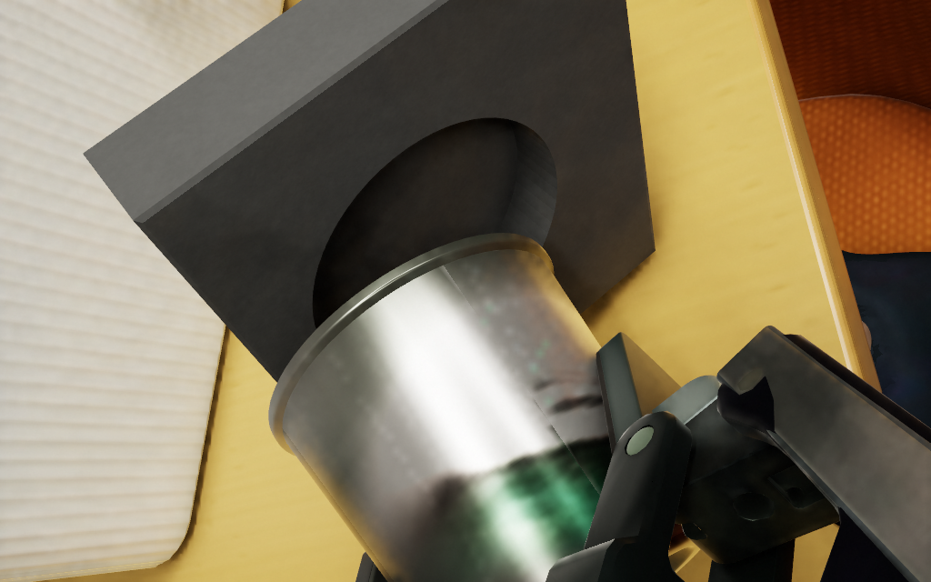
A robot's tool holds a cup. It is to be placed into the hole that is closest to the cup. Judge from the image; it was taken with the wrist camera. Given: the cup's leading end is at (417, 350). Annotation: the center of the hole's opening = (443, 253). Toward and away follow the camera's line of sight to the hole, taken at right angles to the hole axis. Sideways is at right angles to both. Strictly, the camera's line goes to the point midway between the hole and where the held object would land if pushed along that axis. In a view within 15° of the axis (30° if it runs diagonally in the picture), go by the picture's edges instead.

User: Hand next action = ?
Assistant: Tilt the cup's rear end 8° up in the image and 8° toward the camera, pivoting on its leading end. Move the cup 19 mm up in the image and 7 mm away from the camera. Then guide it straight in.

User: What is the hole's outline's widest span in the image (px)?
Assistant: 301

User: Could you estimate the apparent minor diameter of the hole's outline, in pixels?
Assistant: 182

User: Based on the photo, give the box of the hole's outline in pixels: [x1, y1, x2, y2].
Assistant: [313, 118, 556, 371]

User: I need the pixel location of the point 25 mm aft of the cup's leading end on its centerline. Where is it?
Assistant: (482, 444)

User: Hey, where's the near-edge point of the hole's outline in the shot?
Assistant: (374, 175)

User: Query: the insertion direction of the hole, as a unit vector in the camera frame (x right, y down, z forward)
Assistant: [-0.60, -0.57, 0.56]

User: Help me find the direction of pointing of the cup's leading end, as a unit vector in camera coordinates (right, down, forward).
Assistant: [-0.54, -0.71, 0.44]

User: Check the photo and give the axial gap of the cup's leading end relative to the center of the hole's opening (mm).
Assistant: 19

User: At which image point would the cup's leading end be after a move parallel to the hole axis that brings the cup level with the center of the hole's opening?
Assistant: (369, 300)
